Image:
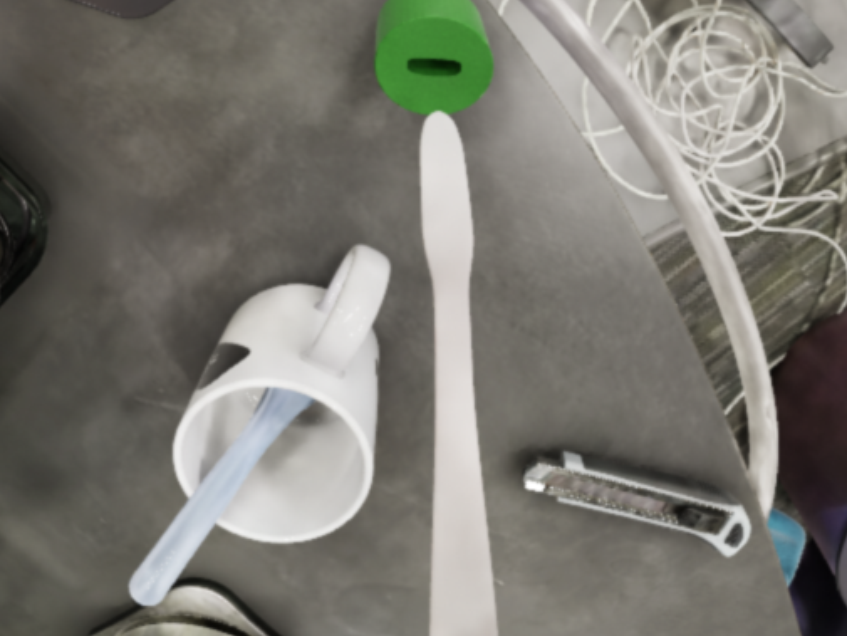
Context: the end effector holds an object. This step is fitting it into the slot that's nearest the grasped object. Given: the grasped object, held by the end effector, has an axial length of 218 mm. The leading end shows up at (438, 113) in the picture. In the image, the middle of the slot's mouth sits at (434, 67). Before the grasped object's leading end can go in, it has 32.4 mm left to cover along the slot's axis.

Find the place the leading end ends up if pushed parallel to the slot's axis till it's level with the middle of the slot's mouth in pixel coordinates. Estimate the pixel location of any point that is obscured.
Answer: (434, 77)

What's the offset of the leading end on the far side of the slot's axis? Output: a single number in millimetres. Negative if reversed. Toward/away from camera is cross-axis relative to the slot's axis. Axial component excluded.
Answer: 4

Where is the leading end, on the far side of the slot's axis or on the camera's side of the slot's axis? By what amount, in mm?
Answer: Far side, 4 mm

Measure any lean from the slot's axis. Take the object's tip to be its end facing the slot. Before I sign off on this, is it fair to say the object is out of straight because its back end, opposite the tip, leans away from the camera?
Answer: Yes

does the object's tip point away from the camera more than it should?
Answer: no
